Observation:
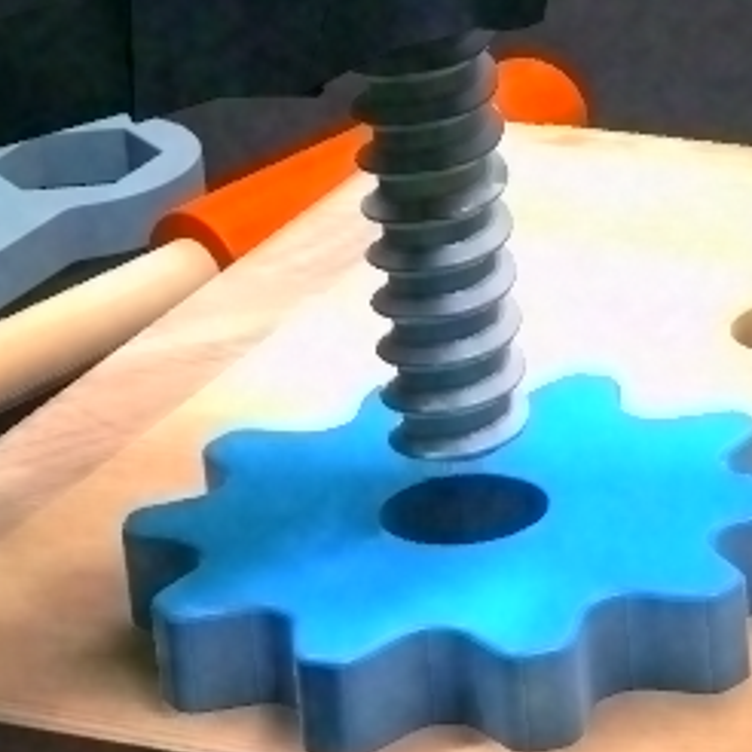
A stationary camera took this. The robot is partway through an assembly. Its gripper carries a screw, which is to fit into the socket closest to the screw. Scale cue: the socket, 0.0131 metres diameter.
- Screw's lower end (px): (458, 441)
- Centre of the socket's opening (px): (463, 508)
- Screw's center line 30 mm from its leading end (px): (423, 86)
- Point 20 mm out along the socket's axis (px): (441, 270)
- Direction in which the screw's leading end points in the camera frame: [0.09, 0.85, 0.52]
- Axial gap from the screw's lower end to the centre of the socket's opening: 5.7 mm
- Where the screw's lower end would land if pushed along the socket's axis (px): (464, 508)
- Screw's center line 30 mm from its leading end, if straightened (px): (425, 77)

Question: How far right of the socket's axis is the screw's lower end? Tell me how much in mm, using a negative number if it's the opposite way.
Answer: 0.1

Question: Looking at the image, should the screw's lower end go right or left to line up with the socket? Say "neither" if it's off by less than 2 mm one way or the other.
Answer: neither

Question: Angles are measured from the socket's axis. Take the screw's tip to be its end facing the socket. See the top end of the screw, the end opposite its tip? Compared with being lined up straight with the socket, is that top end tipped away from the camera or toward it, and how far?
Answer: Toward the camera, 4 degrees.

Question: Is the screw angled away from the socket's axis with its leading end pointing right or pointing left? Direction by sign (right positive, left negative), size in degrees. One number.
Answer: 0
